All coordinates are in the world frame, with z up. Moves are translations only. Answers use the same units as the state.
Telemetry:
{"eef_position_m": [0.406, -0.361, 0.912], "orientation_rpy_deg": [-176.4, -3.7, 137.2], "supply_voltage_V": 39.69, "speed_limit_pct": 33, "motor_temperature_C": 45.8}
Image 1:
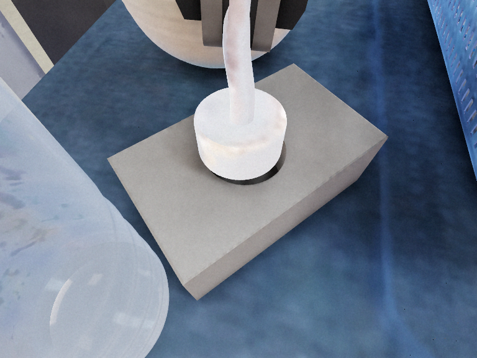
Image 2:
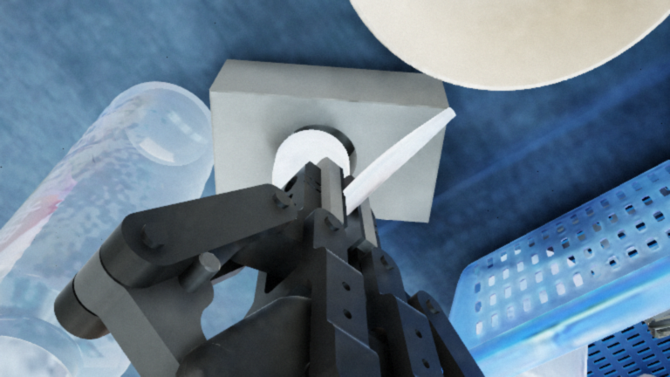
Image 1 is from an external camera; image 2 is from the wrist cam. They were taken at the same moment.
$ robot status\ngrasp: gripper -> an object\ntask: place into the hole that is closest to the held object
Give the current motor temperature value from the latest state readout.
45.8 C
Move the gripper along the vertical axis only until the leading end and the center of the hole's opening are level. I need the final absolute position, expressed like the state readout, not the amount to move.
[0.406, -0.361, 0.910]
